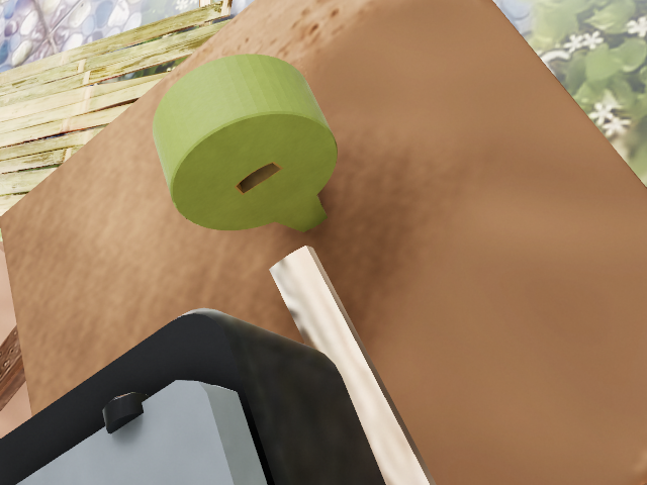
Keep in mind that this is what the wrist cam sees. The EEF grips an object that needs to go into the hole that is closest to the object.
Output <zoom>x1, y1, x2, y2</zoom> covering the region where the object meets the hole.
<zoom>160, 110, 490, 440</zoom>
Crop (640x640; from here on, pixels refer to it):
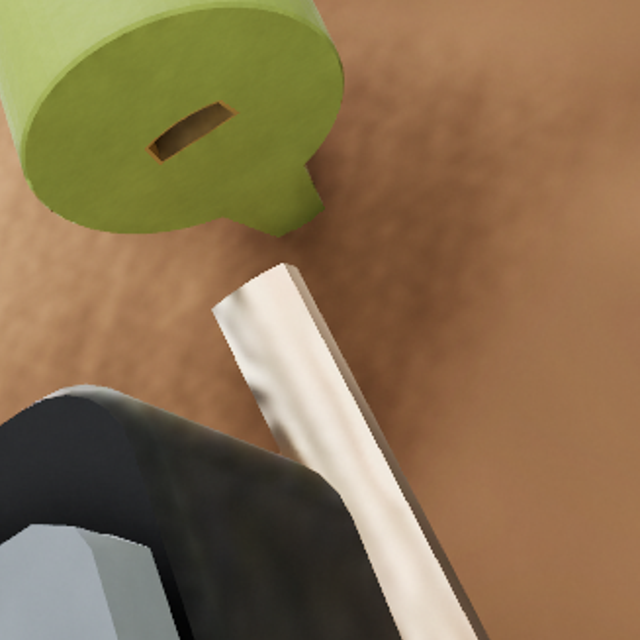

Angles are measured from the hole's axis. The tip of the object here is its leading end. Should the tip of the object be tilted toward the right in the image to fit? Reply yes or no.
yes

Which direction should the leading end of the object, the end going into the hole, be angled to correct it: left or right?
right

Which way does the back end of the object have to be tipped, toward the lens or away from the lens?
Toward the lens
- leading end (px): (251, 288)
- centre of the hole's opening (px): (188, 130)
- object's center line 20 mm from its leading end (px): (313, 412)
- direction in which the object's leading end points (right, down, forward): [-0.44, -0.82, 0.37]
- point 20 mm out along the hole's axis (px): (229, 233)
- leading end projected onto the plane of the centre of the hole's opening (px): (189, 129)
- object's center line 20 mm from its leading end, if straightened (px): (299, 409)
